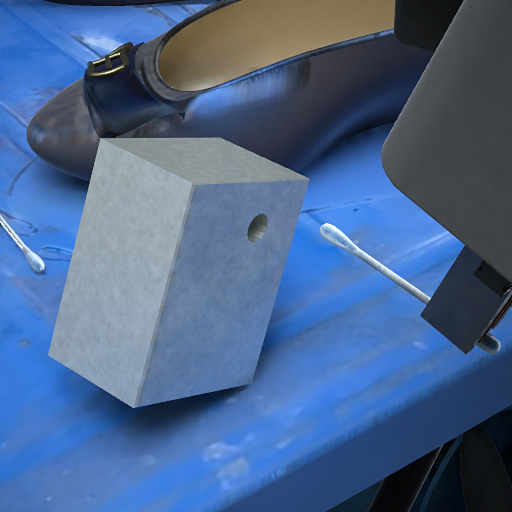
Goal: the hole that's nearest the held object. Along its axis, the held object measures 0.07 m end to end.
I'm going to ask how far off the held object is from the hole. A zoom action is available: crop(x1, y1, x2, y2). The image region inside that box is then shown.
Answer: crop(200, 90, 460, 350)
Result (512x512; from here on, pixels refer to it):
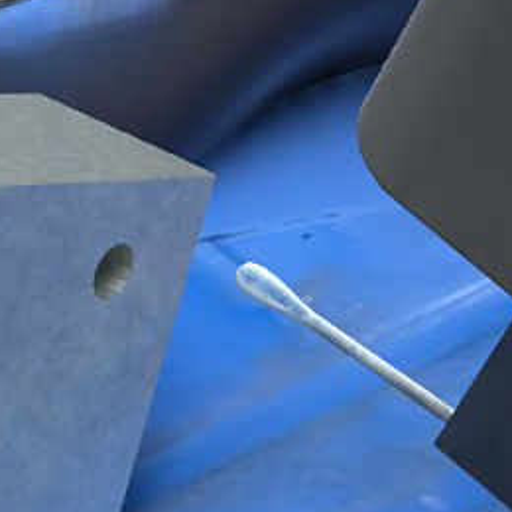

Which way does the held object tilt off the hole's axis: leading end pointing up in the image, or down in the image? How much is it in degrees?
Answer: 7.0° up

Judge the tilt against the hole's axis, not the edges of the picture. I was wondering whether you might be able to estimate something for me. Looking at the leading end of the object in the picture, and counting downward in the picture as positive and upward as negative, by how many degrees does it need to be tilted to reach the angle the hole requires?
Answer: +7.0°

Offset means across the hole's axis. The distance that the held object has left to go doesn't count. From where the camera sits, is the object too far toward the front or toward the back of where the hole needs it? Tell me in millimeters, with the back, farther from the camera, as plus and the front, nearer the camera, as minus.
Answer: -7 mm

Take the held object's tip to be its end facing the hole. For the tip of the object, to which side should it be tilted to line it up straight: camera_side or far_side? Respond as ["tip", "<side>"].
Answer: ["tip", "camera_side"]

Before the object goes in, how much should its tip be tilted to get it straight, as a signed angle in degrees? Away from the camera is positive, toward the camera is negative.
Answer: -8.5°
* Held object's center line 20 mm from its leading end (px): (331, 333)
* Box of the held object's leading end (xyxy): [230, 258, 251, 283]
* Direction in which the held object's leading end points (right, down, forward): [-0.60, -0.45, 0.67]
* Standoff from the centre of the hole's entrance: 0.025 m
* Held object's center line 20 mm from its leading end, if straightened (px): (350, 323)
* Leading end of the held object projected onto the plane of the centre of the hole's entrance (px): (112, 209)
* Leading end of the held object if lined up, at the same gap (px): (240, 334)
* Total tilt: 11.0°
